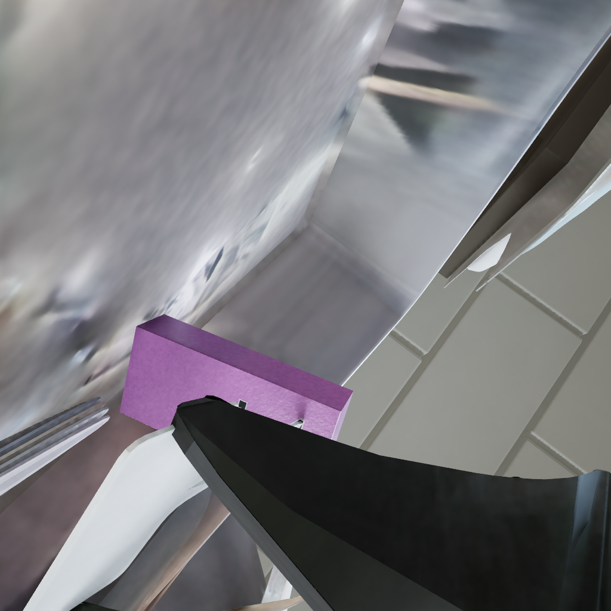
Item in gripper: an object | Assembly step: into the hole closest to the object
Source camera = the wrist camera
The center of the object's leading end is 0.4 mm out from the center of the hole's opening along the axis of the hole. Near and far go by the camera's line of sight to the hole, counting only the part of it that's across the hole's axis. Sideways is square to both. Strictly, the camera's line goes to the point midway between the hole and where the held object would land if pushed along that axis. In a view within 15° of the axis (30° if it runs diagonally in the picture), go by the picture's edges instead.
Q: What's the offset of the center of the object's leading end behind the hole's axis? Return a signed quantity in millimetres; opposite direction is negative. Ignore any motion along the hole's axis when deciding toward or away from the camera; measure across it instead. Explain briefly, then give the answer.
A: Leading end at (300, 424), hole at (295, 427)
Gap along the axis ≈ 0.4 mm
Pushed straight in, it lands at (300, 423)
Its miss has a component of 6.1 px toward the viewer
Scale that way ≈ 2.48 px/mm
Offset = 6.1 / 2.48 = 2.5 mm
Answer: -2.5
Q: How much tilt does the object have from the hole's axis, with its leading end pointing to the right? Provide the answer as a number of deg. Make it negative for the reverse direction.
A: 12
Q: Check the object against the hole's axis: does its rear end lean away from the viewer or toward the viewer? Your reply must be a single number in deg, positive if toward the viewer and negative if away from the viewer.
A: 2
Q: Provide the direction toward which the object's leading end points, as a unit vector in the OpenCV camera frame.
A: [0.45, -0.06, 0.89]
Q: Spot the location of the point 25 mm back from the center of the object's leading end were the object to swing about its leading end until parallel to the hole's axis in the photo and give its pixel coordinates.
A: (274, 459)
